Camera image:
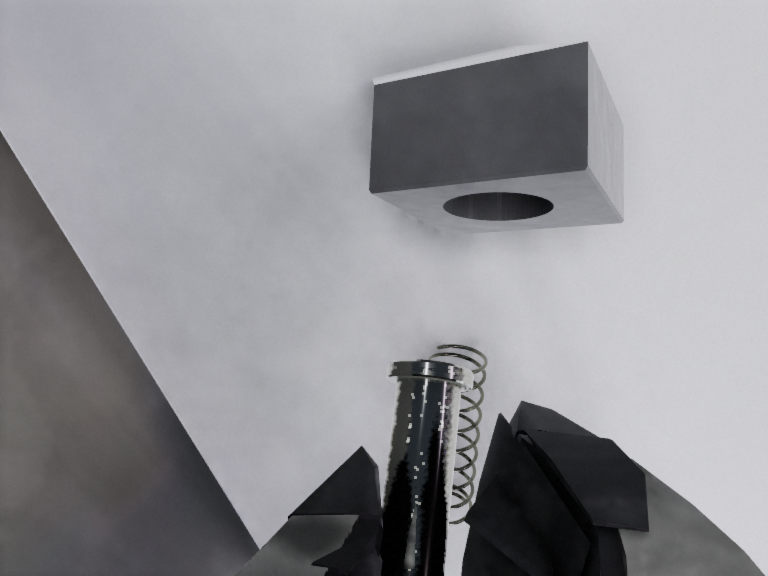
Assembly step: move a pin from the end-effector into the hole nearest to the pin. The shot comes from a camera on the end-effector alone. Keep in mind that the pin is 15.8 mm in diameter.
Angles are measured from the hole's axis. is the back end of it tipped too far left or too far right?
left
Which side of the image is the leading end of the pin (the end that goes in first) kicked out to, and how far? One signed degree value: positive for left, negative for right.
-3.6°
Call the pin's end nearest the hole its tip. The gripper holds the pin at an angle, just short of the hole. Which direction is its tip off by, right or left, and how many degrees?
Right, 3.6 degrees
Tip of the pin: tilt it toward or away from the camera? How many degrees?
Toward, 9.9°
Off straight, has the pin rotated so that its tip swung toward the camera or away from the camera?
Away from the camera
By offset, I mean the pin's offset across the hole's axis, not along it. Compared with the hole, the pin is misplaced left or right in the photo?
Left
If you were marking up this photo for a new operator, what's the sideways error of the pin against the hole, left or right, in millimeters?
Left, 11.5 mm
